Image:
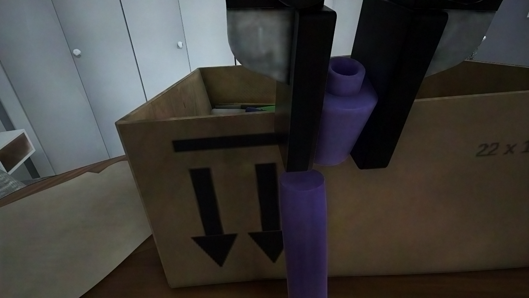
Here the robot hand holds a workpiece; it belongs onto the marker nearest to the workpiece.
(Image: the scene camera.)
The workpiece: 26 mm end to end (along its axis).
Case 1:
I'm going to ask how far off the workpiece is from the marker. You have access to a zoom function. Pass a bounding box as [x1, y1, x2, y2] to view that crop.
[180, 50, 420, 290]
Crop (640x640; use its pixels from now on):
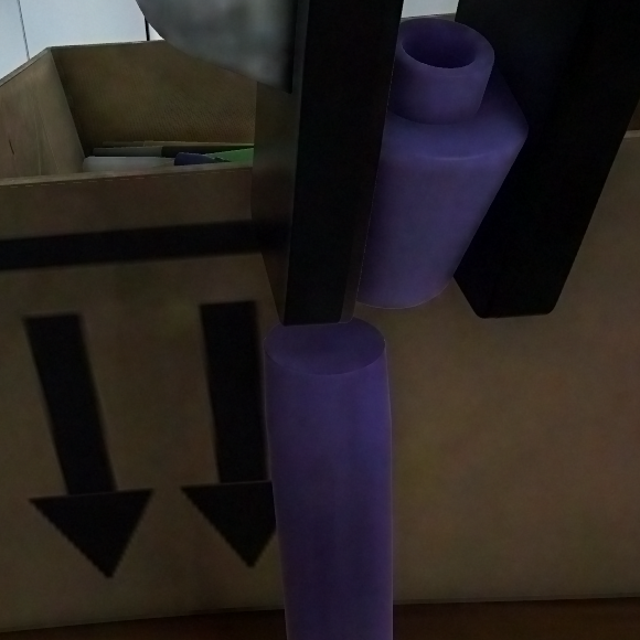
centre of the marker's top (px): [323, 340]
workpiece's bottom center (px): [379, 254]
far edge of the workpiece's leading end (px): [382, 203]
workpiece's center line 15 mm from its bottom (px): [412, 147]
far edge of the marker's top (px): [325, 311]
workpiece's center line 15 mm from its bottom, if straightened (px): [381, 117]
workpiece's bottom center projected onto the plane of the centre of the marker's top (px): [377, 372]
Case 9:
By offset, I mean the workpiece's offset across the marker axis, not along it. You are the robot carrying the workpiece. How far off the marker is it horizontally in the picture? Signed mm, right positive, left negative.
+6.5 mm
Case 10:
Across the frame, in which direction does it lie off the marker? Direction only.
right
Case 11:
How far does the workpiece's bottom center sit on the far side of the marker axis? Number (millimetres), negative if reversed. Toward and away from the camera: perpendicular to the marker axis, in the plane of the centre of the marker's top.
-7.1
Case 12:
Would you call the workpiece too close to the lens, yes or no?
Yes
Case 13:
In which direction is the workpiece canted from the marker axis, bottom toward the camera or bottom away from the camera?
away
